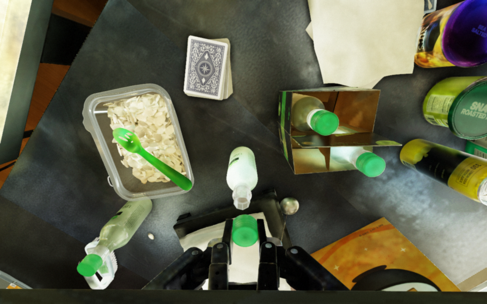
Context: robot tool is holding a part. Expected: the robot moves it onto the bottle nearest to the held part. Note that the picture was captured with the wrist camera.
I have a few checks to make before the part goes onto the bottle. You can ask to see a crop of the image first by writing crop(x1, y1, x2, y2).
crop(170, 160, 270, 260)
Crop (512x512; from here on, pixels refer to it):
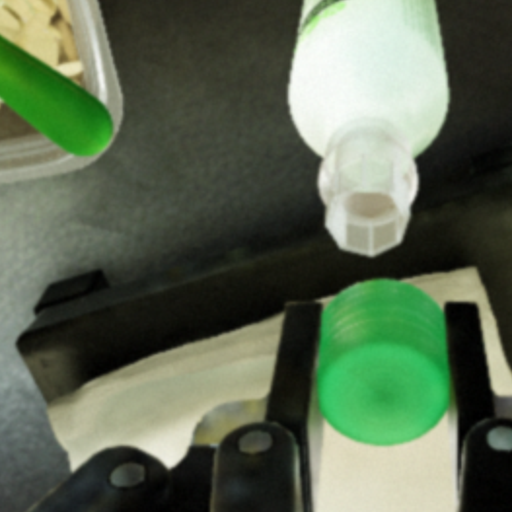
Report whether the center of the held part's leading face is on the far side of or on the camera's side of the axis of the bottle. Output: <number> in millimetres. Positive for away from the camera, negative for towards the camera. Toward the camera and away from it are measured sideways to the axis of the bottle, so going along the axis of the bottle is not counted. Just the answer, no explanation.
-5.5
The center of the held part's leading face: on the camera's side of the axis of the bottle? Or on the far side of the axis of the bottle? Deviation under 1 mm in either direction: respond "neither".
Camera's side
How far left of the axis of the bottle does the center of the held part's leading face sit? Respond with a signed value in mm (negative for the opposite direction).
-3.3
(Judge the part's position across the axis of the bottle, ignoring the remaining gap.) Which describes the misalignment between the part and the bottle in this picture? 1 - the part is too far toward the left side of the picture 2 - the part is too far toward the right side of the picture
2
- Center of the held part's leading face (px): [383, 328]
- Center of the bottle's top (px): [367, 220]
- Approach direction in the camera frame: [0.00, -0.33, 0.95]
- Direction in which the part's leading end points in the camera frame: [0.01, -0.33, 0.95]
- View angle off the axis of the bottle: 33 degrees
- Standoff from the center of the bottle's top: 45.7 mm
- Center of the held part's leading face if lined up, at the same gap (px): [366, 351]
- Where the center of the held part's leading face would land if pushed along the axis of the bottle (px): [381, 200]
